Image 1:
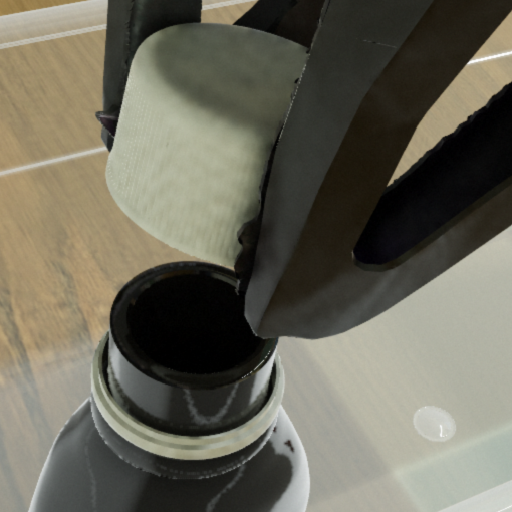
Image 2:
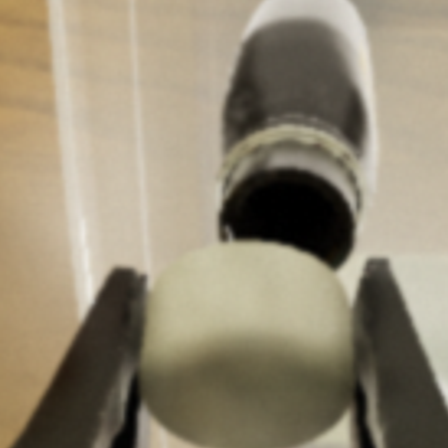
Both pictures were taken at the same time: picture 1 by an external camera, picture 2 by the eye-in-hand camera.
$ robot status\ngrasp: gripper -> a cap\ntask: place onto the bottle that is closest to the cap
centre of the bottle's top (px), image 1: (196, 320)
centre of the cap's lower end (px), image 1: (226, 197)
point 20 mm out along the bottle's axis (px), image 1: (209, 218)
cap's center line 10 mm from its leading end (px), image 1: (247, 125)
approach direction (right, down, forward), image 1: [-0.15, 0.61, 0.78]
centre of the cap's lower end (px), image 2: (248, 315)
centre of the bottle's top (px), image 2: (286, 231)
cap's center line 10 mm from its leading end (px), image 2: (247, 366)
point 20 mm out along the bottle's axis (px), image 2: (275, 292)
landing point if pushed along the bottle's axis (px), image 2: (267, 230)
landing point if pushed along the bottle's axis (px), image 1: (206, 336)

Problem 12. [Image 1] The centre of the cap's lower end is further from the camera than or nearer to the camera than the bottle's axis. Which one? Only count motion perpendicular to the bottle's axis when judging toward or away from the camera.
nearer

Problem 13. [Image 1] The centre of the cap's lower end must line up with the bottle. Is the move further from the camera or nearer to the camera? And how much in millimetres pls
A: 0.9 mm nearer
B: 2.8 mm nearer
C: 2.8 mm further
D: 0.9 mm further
C

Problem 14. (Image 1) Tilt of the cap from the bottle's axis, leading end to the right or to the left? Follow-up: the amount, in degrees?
7° left

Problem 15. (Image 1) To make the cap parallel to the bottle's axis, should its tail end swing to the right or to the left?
left

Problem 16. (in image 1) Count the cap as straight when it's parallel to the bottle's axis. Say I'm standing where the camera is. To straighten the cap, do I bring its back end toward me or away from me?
Toward

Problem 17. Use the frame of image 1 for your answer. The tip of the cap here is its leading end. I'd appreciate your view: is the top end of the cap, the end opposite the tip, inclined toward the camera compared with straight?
No
